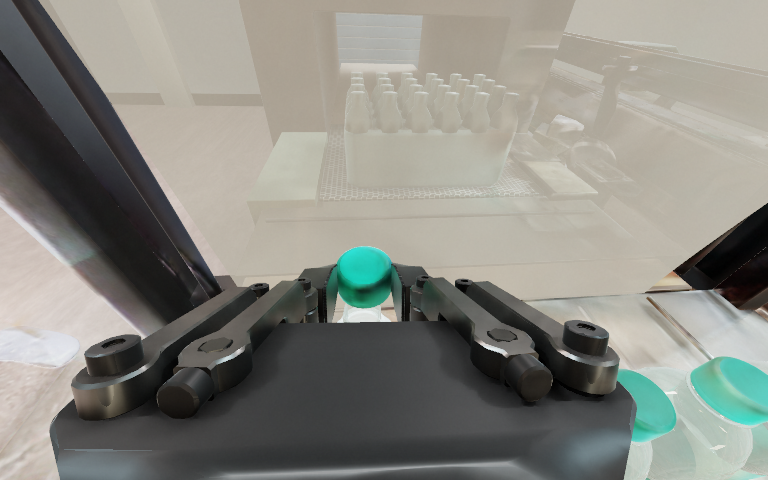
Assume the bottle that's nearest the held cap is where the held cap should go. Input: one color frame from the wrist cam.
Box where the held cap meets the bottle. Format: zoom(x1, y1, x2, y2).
zoom(310, 260, 420, 370)
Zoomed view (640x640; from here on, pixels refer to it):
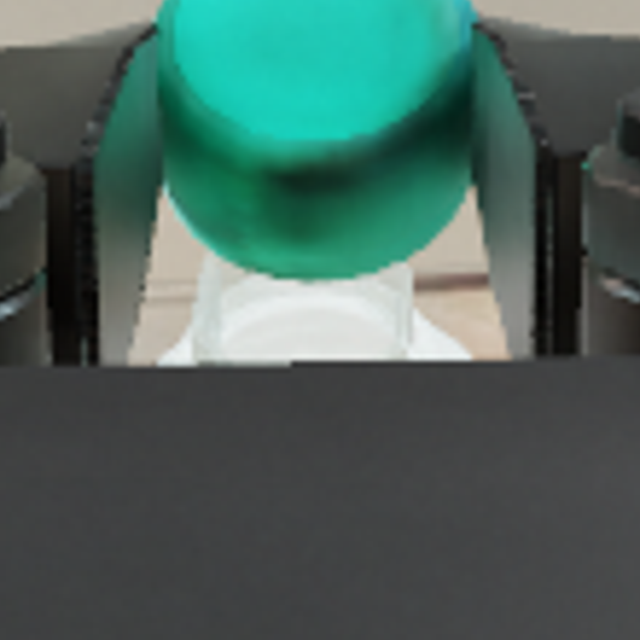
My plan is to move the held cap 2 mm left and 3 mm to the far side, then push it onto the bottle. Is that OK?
Yes. It's already straight, so go ahead.
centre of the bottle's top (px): (303, 300)
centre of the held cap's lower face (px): (318, 148)
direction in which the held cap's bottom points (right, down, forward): [-0.04, 0.73, 0.68]
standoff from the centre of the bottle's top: 29 mm
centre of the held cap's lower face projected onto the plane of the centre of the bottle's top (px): (322, 321)
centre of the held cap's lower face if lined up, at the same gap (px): (296, 127)
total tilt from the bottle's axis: 1.9 degrees
